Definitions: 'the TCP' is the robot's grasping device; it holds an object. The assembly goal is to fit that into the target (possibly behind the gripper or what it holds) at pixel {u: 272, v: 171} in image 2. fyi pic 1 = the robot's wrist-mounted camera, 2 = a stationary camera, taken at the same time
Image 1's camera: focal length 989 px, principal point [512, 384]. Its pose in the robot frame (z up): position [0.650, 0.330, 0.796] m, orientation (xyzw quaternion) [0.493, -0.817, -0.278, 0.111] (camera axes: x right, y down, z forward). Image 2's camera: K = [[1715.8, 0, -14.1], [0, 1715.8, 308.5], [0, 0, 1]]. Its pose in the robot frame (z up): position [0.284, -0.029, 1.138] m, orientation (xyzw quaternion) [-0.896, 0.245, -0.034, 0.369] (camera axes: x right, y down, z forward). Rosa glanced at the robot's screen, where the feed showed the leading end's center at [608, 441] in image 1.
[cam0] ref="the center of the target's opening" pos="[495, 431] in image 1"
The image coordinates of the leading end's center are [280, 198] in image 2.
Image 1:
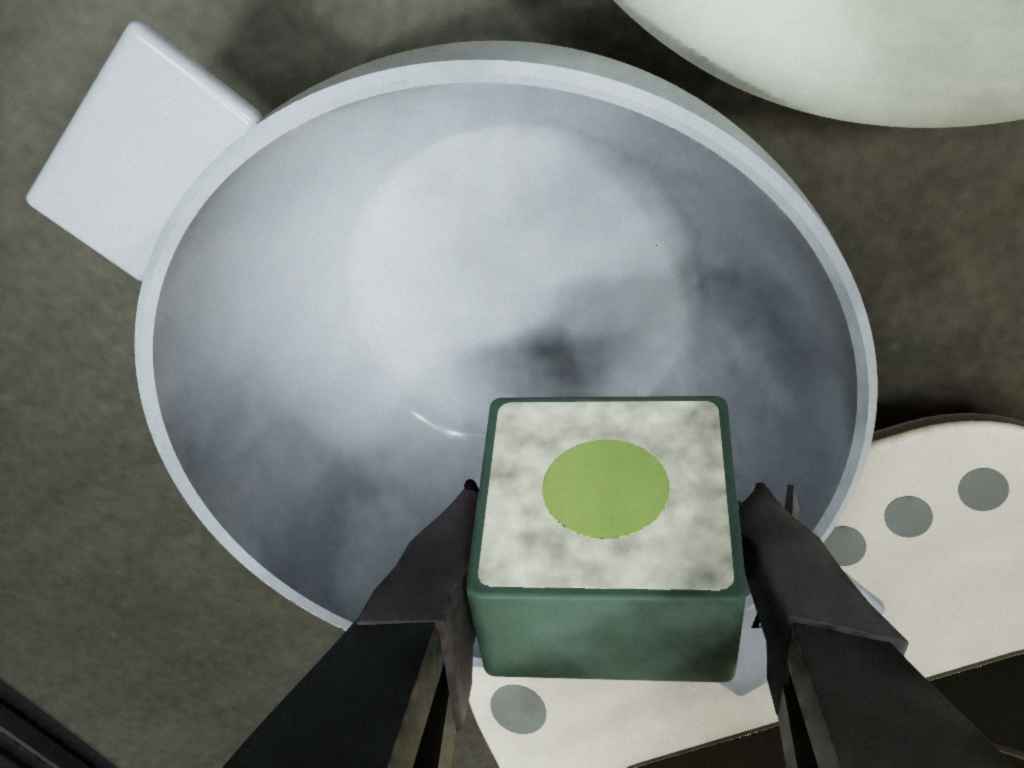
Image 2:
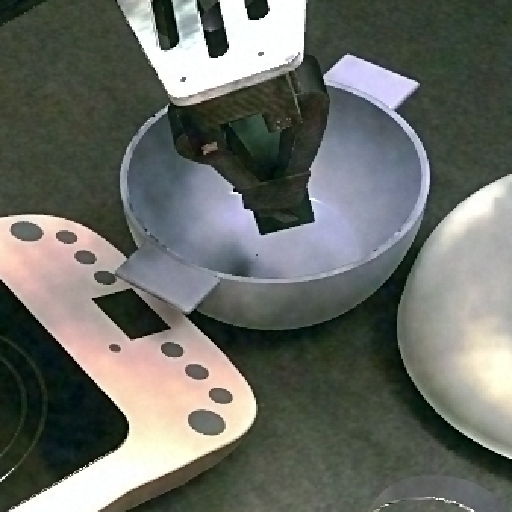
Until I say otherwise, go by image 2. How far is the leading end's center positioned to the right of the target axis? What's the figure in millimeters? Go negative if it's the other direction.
3
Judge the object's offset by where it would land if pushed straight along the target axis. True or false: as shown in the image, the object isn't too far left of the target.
True
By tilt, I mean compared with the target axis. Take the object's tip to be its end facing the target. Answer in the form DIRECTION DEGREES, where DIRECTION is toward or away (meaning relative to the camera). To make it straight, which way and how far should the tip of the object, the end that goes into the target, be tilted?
toward 2
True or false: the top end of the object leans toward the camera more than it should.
True
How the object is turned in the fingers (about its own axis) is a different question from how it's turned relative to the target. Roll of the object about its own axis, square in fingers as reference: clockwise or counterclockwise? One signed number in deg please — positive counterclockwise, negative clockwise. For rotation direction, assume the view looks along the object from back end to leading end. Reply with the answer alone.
0
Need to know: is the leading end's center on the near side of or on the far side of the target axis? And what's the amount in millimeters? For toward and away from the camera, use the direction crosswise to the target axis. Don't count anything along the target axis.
18 mm to the near side
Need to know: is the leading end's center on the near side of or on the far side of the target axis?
Near side
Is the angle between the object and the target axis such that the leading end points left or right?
Right
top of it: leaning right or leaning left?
left
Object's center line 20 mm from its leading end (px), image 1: [607, 543]
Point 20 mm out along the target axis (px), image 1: [481, 512]
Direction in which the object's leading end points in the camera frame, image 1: [0.08, -0.71, 0.70]
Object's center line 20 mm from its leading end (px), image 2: [270, 162]
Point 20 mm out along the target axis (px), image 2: [272, 133]
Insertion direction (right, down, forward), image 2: [0.12, 0.68, 0.73]
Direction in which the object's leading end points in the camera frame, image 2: [0.31, 0.64, 0.70]
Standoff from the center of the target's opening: 3 mm
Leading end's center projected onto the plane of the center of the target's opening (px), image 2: [280, 203]
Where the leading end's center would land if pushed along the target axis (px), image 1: [608, 431]
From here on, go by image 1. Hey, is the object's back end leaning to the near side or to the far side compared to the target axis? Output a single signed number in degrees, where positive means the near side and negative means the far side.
-11
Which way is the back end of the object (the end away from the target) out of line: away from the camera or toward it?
Away from the camera
